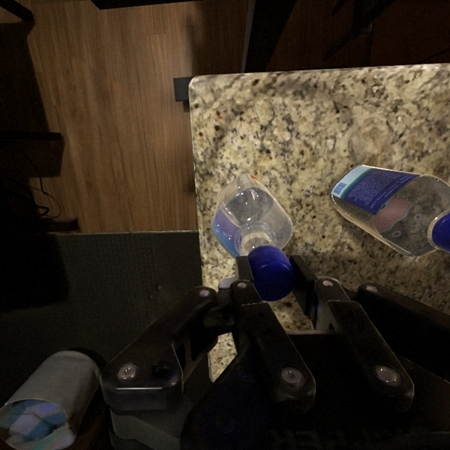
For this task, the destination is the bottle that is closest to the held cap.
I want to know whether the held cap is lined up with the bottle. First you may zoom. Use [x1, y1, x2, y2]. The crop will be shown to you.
[230, 220, 330, 320]
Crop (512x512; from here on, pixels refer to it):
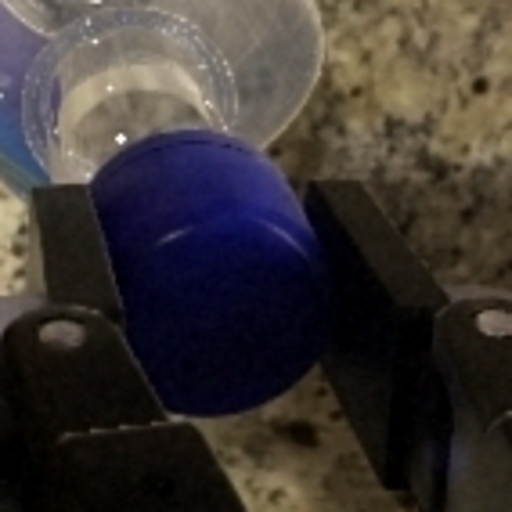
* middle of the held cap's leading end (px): (183,232)
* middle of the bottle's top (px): (142,165)
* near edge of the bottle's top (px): (120,80)
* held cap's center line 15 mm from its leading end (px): (205,292)
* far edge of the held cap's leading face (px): (207,325)
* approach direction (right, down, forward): [0.03, -0.30, 0.95]
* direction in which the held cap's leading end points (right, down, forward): [-0.03, -0.34, 0.94]
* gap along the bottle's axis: 5.1 mm
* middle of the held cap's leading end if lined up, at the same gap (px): (146,180)
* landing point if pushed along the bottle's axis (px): (179,215)
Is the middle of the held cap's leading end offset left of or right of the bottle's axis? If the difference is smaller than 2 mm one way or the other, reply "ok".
right
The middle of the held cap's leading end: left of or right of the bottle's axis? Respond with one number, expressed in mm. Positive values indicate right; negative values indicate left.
+3.1
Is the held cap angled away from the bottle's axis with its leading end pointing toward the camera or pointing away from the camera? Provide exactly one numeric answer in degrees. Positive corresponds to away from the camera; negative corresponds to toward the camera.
-3.2
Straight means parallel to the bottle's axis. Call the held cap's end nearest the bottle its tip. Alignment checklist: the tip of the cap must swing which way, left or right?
right
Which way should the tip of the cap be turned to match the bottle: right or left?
Right
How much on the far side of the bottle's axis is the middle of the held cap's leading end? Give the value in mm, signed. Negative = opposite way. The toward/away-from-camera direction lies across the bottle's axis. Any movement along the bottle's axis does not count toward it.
+8.6
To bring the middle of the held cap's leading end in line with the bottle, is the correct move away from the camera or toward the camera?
toward
